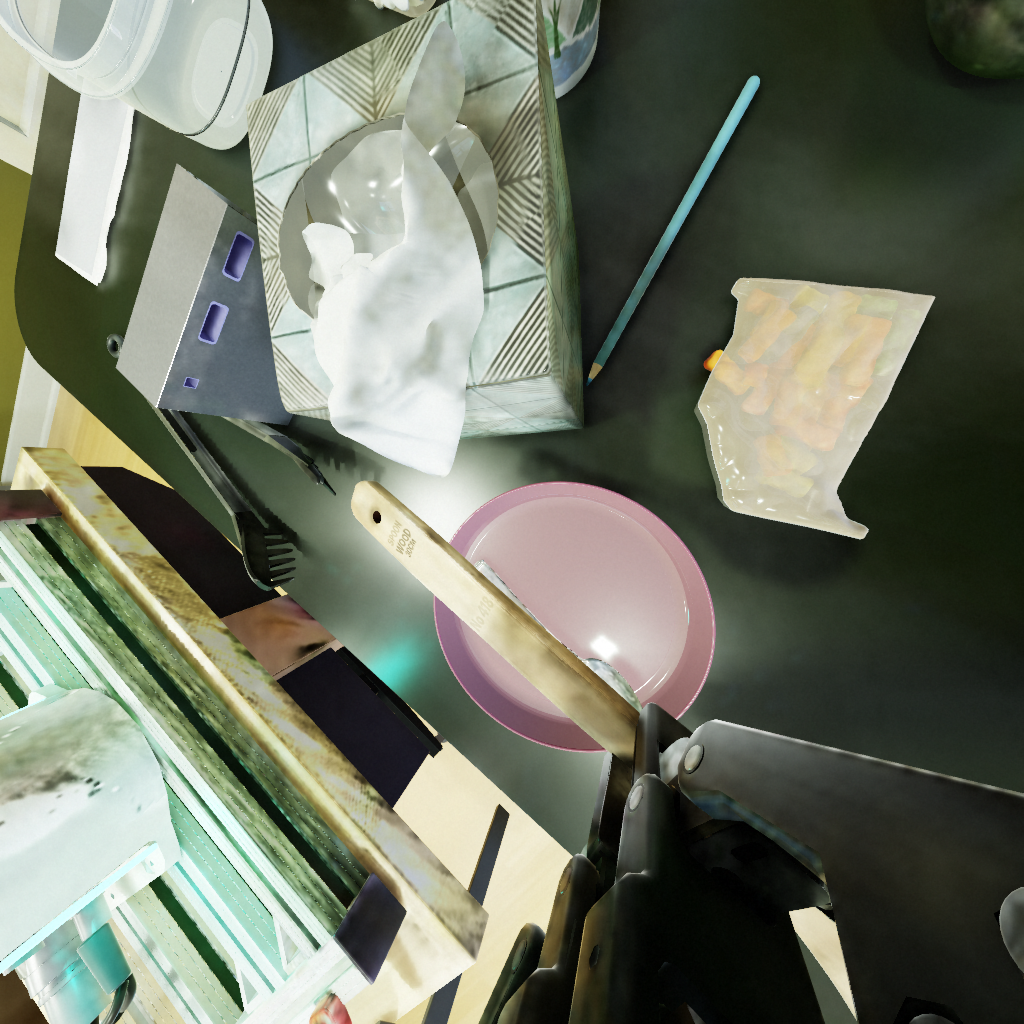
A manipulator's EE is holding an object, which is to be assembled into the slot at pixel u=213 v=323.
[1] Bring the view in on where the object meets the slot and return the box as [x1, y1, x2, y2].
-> [0, 210, 510, 720]
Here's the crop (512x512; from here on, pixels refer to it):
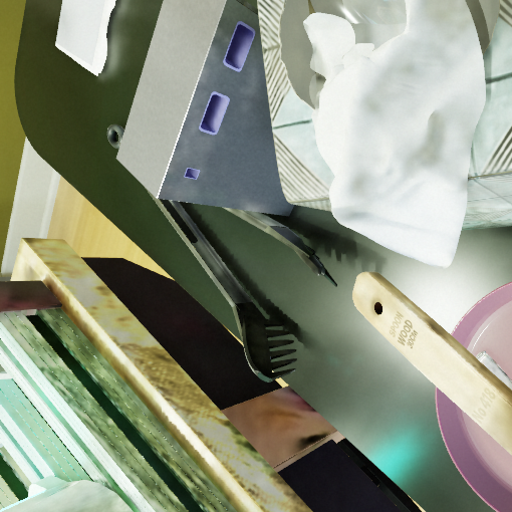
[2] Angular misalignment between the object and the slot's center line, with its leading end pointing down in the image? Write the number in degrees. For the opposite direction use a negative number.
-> 1
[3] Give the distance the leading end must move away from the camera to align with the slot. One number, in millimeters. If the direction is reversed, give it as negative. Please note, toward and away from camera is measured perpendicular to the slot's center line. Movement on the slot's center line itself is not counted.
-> 14
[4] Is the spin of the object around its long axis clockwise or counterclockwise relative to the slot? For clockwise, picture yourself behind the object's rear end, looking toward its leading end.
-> Counterclockwise
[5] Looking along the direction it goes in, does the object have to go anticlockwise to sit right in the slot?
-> No
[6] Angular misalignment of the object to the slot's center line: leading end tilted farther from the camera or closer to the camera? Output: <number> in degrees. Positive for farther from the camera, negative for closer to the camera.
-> 15
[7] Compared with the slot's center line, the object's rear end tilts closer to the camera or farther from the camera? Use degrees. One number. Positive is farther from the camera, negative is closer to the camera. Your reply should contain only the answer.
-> -15
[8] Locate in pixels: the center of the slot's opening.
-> (214, 114)
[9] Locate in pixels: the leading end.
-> (359, 283)
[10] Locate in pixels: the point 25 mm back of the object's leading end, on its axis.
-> (389, 311)
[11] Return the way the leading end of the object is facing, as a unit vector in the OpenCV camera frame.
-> [-0.74, -0.54, 0.39]
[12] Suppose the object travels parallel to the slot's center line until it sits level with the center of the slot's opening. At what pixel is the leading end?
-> (172, 109)
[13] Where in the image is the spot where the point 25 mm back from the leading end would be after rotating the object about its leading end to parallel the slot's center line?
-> (394, 315)
